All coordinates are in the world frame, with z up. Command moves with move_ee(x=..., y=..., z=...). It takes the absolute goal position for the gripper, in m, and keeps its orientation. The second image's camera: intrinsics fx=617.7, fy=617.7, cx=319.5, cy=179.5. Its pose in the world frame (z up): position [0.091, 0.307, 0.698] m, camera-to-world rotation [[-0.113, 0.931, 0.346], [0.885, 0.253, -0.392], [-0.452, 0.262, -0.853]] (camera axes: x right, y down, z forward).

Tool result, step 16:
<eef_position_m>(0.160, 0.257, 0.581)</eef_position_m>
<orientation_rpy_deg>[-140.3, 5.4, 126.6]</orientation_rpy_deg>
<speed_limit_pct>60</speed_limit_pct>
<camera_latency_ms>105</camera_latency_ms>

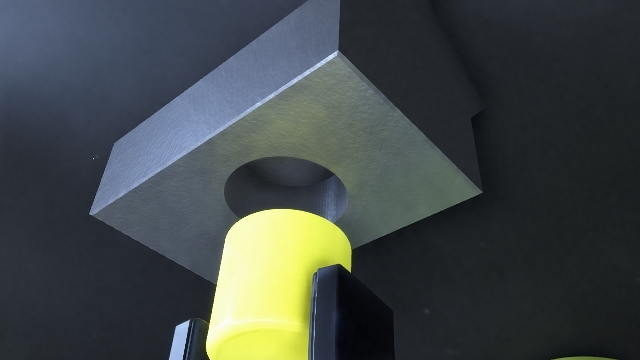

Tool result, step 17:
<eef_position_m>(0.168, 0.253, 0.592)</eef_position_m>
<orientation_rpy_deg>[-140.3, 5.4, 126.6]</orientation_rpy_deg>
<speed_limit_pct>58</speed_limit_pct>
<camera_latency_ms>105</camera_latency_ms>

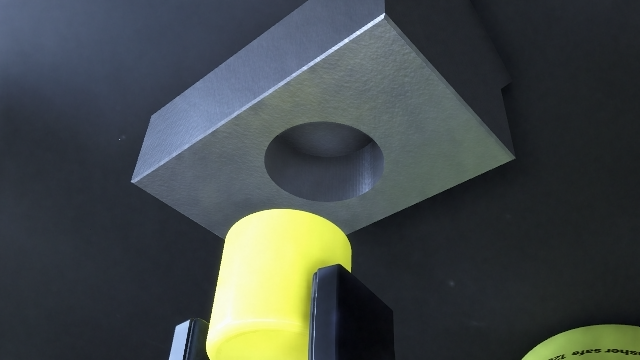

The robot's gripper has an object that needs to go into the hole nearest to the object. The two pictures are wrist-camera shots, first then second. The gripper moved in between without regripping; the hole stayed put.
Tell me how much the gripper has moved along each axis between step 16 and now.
(0.008, -0.004, 0.011)

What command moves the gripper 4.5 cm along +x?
move_ee(x=0.213, y=0.253, z=0.592)
